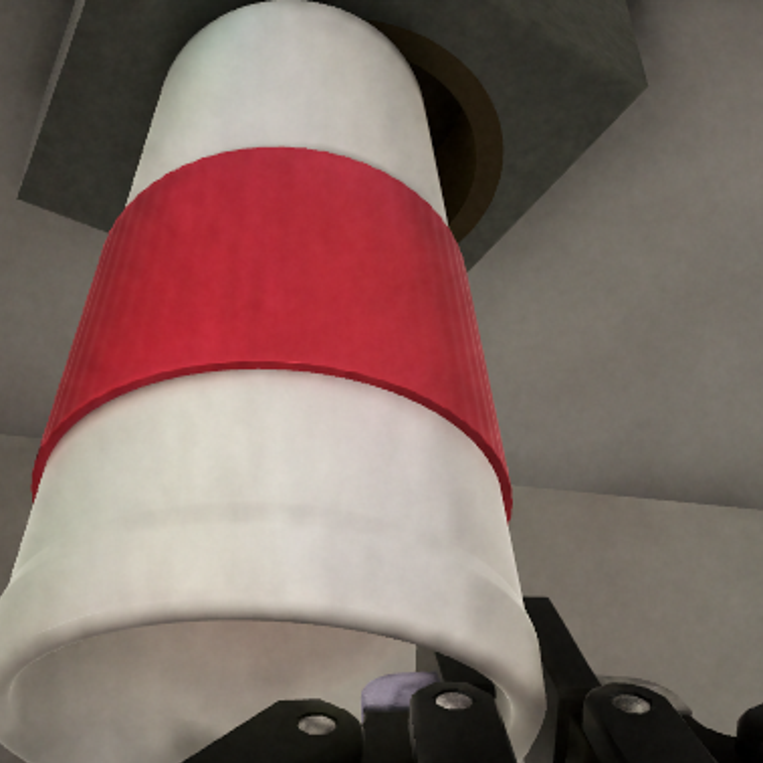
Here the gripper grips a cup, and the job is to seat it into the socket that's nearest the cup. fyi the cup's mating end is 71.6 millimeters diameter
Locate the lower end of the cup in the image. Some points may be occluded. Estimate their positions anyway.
[292, 130]

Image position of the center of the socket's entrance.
[336, 172]

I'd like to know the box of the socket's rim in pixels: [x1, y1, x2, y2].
[197, 45, 475, 271]

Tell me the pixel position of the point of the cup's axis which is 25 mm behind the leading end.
[288, 192]

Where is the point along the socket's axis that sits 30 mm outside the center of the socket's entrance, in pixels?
[335, 253]

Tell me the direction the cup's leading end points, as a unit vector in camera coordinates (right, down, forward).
[0.02, -0.82, 0.58]

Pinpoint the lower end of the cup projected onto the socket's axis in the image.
[336, 182]

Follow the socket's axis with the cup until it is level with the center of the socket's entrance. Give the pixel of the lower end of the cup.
[292, 120]

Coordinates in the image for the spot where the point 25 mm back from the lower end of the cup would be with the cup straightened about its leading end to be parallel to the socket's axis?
[289, 198]

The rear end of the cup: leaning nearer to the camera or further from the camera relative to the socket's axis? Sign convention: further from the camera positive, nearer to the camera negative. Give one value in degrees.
-4

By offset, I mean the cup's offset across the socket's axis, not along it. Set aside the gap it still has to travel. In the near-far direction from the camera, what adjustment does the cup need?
Move it farther from the camera.

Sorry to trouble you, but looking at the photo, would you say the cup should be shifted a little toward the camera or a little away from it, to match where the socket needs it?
away
